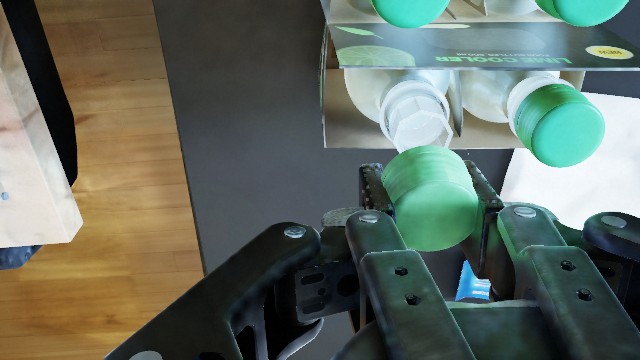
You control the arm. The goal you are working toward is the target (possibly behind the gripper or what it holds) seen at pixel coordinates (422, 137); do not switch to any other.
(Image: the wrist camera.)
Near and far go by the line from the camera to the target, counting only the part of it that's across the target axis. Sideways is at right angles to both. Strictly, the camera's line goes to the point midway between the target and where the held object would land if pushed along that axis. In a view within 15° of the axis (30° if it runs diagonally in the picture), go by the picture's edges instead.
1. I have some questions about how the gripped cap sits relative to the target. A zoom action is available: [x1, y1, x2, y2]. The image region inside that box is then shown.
[340, 110, 510, 280]
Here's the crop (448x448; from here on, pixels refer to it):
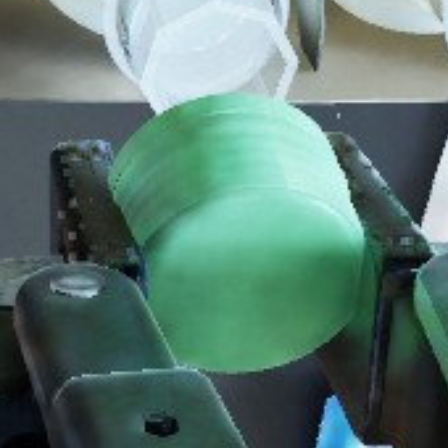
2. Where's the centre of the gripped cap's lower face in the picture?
(220, 189)
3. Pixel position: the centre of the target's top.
(218, 72)
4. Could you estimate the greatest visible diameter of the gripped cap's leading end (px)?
234
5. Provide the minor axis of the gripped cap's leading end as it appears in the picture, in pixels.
182
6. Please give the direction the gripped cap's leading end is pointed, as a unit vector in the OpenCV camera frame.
[-0.01, -0.58, 0.81]
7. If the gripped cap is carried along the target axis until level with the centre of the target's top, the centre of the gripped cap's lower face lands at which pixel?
(180, 76)
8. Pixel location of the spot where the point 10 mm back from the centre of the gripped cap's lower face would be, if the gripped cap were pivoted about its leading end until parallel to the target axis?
(236, 236)
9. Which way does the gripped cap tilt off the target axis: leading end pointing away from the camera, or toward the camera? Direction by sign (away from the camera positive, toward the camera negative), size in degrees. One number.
-6.1
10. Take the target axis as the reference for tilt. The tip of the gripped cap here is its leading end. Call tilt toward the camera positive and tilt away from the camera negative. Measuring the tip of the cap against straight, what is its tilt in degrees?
+6.1°
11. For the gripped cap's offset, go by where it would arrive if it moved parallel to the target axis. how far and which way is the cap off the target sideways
4.8 mm left
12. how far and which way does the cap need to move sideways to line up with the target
4.8 mm right
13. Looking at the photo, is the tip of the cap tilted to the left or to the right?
To the right.
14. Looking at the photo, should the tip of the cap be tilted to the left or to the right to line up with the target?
To the left.
